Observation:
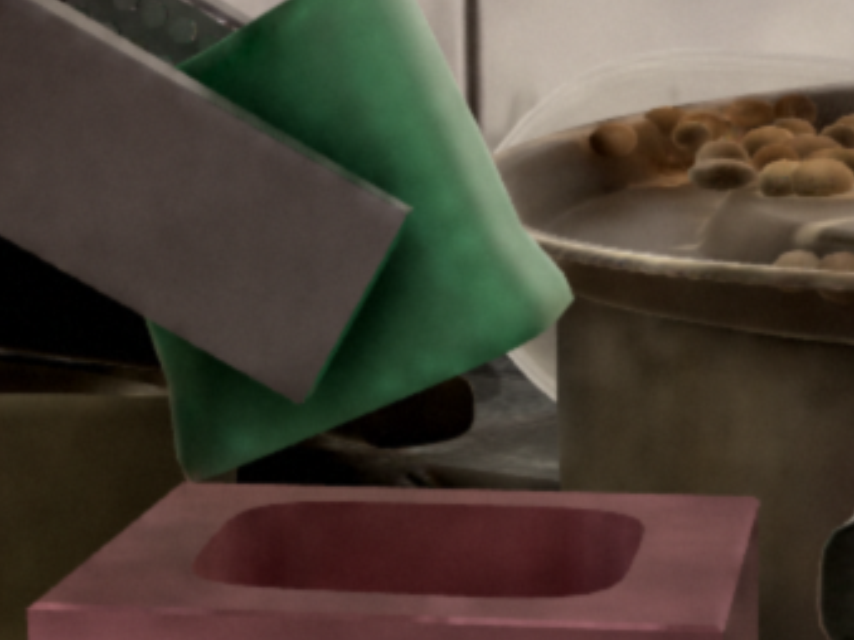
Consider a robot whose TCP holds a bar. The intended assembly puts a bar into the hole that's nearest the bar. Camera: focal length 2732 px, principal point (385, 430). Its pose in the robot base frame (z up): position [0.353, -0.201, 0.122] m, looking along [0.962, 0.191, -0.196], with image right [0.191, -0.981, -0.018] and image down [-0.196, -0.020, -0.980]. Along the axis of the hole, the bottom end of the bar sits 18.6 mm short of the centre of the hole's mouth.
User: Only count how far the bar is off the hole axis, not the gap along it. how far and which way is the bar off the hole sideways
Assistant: 4.2 mm left
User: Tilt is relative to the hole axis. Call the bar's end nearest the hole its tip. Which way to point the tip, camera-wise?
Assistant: Away from the camera.
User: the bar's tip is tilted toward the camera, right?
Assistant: yes
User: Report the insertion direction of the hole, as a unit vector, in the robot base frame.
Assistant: [0.00, 0.00, -1.00]
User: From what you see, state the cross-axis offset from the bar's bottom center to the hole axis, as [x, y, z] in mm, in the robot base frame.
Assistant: [0.5, -4.1, 0.0]
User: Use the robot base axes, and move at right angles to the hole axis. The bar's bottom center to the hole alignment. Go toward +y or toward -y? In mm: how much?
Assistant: 4.1 mm -y
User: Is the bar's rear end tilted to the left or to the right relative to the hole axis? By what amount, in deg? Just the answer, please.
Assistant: 23° left
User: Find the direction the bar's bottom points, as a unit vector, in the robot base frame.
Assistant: [0.00, -0.40, -0.92]
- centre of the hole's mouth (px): (418, 545)
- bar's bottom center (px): (380, 389)
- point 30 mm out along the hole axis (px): (414, 291)
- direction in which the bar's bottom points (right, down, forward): [0.41, 0.91, 0.11]
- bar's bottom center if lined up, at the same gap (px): (416, 388)
